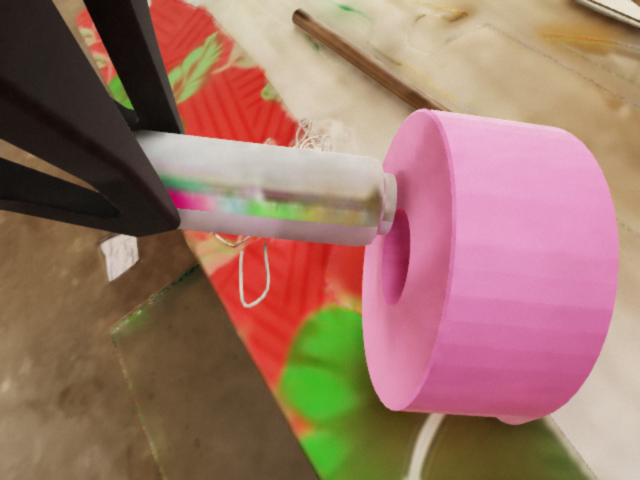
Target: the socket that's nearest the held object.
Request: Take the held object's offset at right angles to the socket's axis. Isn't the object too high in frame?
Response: Yes
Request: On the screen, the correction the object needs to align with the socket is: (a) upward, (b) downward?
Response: (b) downward
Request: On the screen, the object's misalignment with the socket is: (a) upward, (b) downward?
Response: (a) upward
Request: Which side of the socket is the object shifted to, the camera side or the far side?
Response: The far side, 5 mm.
